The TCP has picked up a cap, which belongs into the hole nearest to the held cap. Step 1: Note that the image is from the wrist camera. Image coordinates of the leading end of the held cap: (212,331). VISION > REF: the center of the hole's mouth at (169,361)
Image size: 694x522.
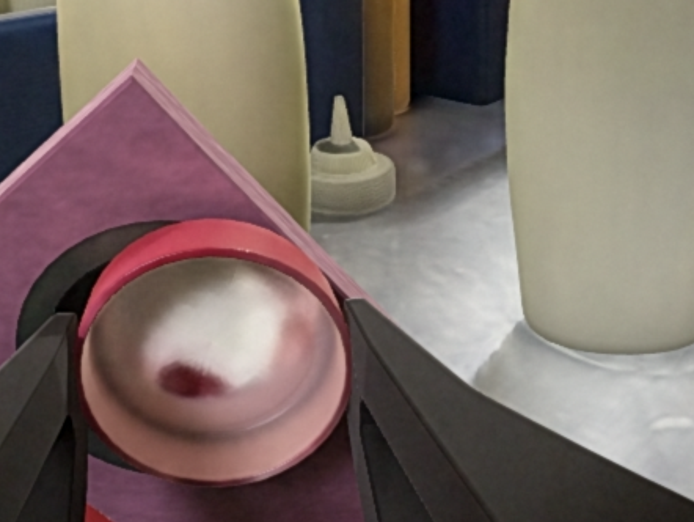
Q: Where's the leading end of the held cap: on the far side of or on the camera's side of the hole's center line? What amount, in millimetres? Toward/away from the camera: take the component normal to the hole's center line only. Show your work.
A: Leading end at (212,331), hole at (169,361)
Gap along the axis ≈ 3.4 mm
Pushed straight in, it lands at (211,319)
Its miss has a component of 42.8 px towards the camera
Scale that way ≈ 5.34 px/mm
Offset = 42.8 / 5.34 = 8.0 mm
Answer: 8.0 mm to the camera's side
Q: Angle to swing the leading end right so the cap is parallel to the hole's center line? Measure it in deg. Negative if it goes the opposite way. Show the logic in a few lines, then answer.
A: Leading end at (212,331)
10 mm back along its center line: (213,363)
If it were straight, that would be at (213,367)
The difference has a component of 0.0 px right
At about 7.22 px/mm, that's 0.0 / 7.22 = 0.0 mm
Its tail end leans asin(0.0 / 10) = 0° that way
Answer: 0
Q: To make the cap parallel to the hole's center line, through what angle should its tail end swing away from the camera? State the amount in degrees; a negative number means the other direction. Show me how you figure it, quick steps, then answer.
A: Leading end at (212,331)
10 mm back along its center line: (213,363)
If it were straight, that would be at (213,367)
The difference has a component of 4.2 px towards the camera
At about 5.86 px/mm, that's 4.2 / 5.86 = 0.7 mm
Its tail end leans asin(0.7 / 10) = 4° that way, so its leading end points away from the camera
Answer: 4
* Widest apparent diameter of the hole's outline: 251 px
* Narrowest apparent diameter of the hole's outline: 204 px
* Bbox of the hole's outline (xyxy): [45, 249, 295, 455]
